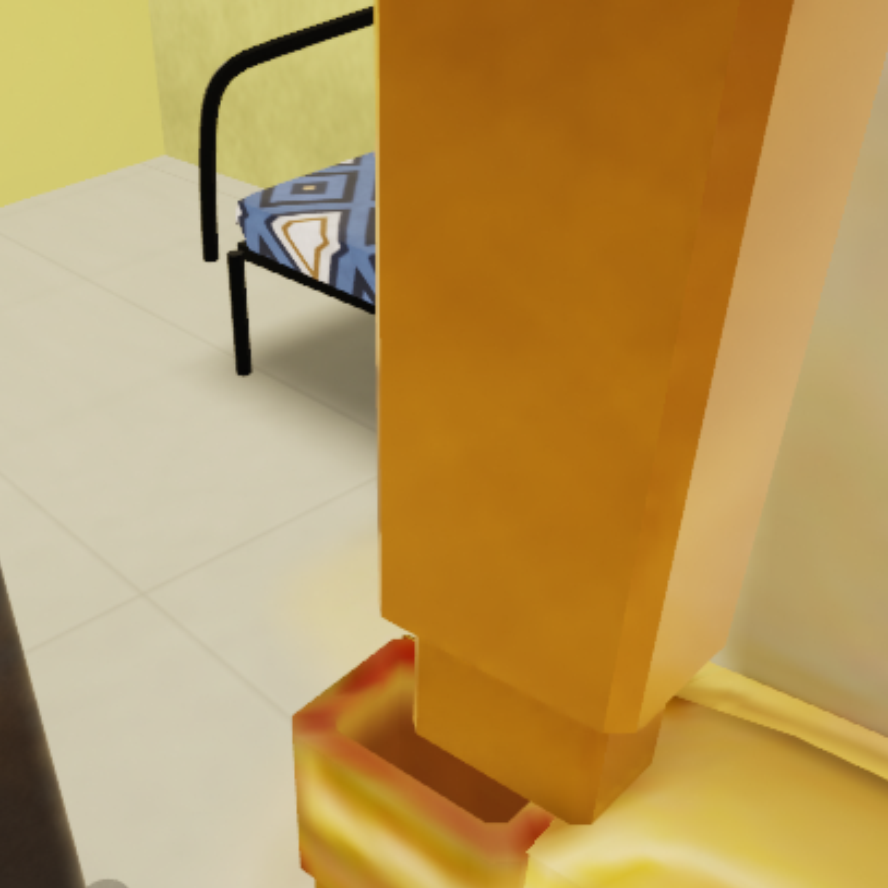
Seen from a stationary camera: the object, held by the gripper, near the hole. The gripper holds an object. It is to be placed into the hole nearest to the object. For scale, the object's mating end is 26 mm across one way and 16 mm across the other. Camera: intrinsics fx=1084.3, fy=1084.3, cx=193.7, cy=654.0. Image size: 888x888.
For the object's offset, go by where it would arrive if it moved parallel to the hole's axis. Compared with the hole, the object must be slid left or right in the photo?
Left
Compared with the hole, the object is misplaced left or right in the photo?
Right
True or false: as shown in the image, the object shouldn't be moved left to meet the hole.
False
